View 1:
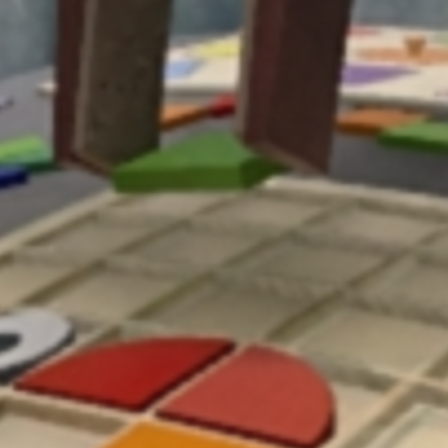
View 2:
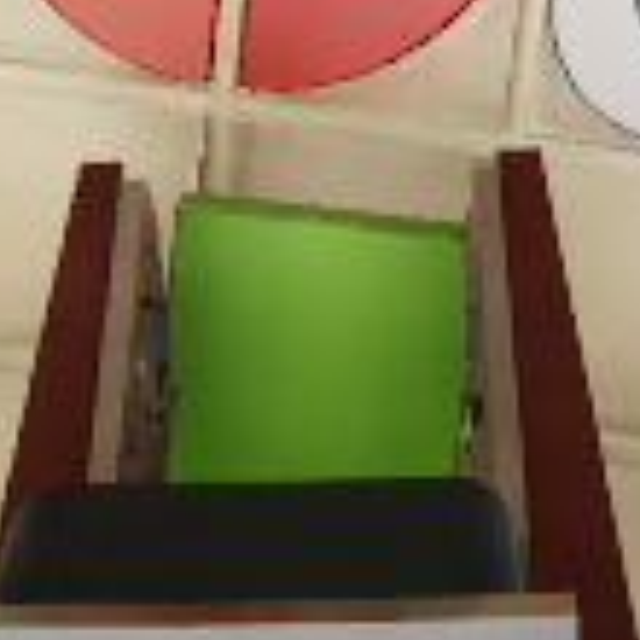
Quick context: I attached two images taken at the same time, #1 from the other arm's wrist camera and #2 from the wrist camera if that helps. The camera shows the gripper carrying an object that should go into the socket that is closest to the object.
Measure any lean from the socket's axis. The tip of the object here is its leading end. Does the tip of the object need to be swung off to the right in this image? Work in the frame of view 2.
Yes.

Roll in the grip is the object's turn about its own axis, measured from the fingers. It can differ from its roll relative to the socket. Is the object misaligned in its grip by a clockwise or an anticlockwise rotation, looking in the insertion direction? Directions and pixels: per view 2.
Clockwise

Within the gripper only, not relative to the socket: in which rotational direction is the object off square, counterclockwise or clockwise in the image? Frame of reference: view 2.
Clockwise
